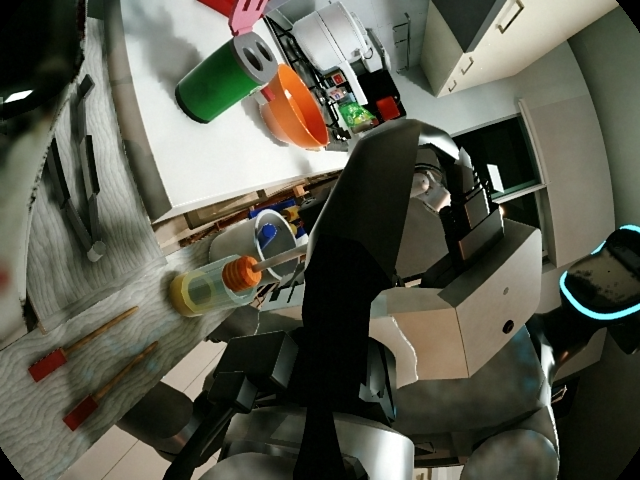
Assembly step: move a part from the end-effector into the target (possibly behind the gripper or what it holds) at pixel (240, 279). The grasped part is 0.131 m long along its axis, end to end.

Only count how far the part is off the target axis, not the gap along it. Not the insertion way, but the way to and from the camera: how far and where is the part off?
14 mm too close to the camera
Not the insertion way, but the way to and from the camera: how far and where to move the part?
14 mm farther from the camera
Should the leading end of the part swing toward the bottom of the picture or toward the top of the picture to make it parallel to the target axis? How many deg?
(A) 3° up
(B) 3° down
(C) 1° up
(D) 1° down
A
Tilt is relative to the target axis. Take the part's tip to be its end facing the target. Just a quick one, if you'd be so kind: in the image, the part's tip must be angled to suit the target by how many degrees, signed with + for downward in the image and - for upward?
-3°
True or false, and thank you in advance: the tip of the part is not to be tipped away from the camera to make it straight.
False
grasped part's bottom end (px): [230, 278]
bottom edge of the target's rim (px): [246, 297]
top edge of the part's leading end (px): [225, 265]
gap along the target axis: 2 mm
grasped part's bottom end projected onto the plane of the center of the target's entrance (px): [228, 278]
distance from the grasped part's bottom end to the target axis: 15 mm
